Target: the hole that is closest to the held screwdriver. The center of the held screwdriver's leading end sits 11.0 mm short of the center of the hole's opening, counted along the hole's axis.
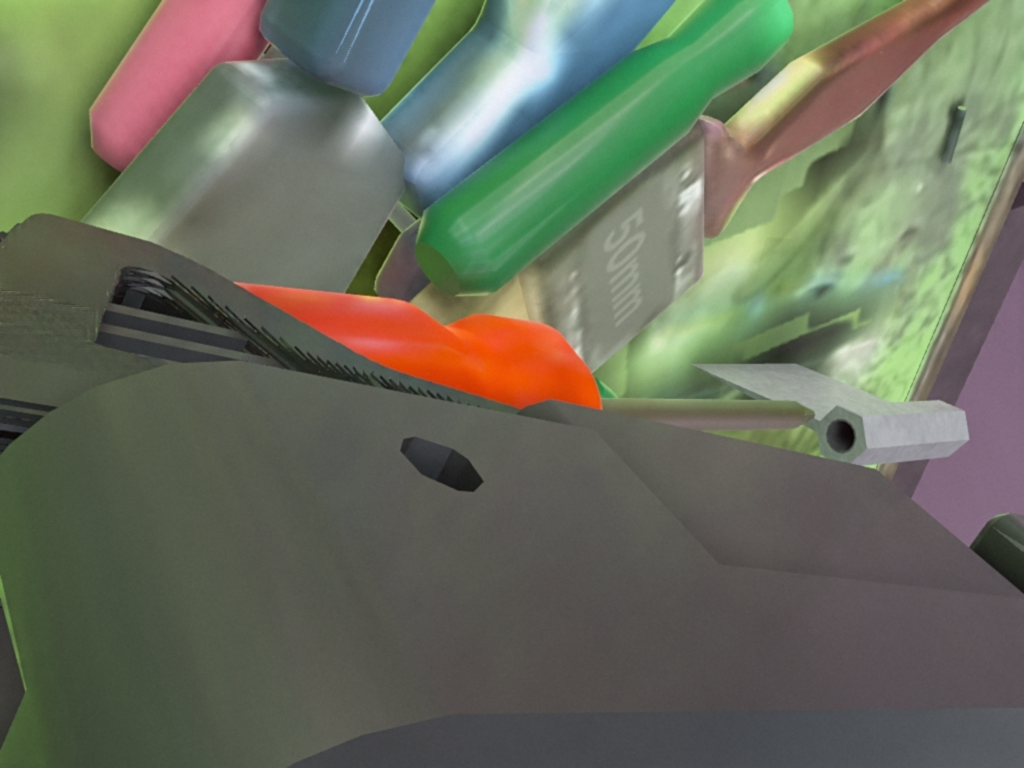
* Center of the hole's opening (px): (841, 436)
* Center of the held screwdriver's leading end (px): (811, 414)
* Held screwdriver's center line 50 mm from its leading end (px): (689, 416)
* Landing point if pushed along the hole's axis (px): (840, 413)

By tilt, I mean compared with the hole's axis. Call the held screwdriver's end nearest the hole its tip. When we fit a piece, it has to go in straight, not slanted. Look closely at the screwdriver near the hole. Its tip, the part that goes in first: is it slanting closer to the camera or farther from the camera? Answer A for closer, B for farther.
B

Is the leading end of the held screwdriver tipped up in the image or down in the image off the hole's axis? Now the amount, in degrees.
Down, 1°
